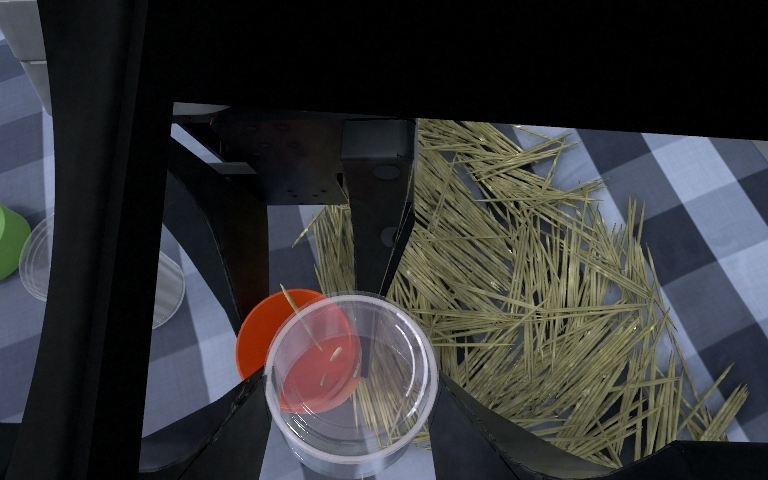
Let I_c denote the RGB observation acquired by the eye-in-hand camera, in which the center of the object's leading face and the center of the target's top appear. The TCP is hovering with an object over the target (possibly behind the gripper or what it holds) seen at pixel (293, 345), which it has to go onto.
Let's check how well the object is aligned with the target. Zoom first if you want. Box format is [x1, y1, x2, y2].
[170, 50, 600, 480]
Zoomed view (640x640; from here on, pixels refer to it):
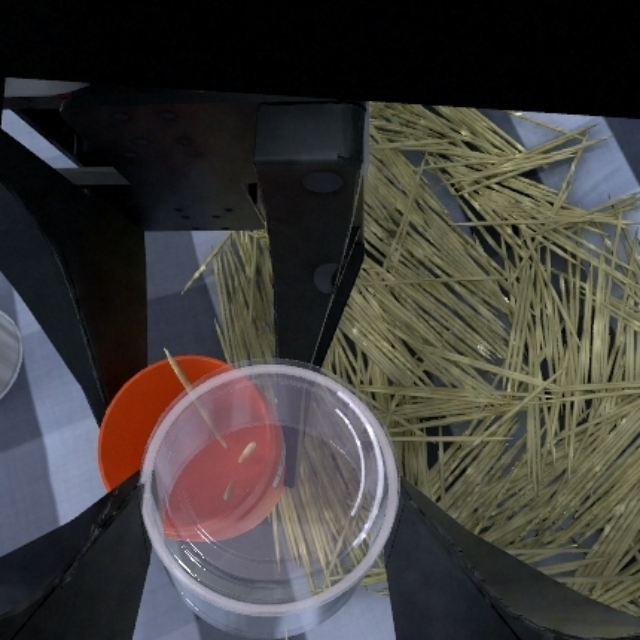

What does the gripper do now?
Tilt the object's tail end 9° left and 12° down in the image, pivoting on its leading end. Shift the object 24 mm left and 21 mm up in the image. Then guide it straight on.
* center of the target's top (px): (183, 439)
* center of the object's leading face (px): (268, 521)
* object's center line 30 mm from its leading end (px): (271, 473)
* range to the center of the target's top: 19.4 cm
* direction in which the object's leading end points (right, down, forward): [-0.07, 0.57, 0.82]
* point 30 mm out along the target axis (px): (149, 414)
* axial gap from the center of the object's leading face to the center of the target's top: 14 mm
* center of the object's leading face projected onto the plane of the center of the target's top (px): (276, 525)
